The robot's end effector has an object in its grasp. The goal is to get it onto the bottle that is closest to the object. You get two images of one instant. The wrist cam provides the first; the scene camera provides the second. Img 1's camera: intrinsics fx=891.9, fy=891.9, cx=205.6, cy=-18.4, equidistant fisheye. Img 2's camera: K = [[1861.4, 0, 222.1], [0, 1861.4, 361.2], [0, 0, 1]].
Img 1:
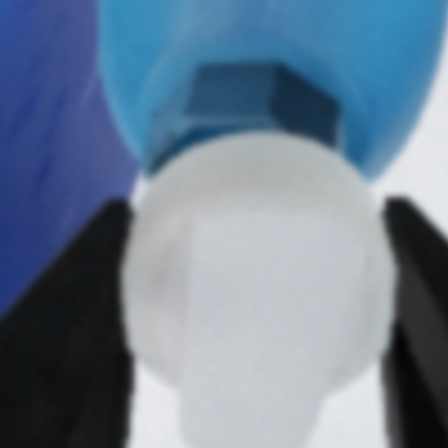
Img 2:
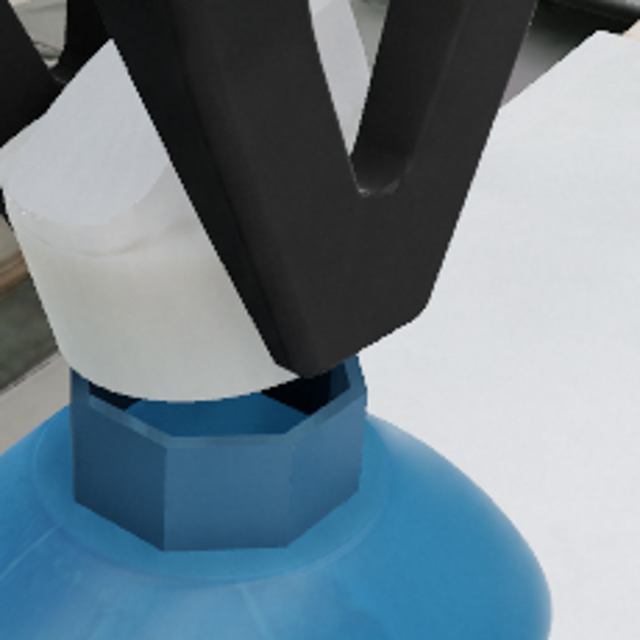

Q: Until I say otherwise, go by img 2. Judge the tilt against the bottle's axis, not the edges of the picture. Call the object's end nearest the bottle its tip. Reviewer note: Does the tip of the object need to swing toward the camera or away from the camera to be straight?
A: The tip needs to swing 5° toward the camera.
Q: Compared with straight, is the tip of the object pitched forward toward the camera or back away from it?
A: The tip is pitched back away from the camera.
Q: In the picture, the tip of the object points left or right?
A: right
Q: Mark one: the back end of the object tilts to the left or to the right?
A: left
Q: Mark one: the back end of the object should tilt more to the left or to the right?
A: right
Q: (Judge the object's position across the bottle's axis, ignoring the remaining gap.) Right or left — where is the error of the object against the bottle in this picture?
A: Right
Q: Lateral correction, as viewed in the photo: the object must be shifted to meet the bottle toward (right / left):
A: Left
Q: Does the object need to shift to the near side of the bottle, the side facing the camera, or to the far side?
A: near
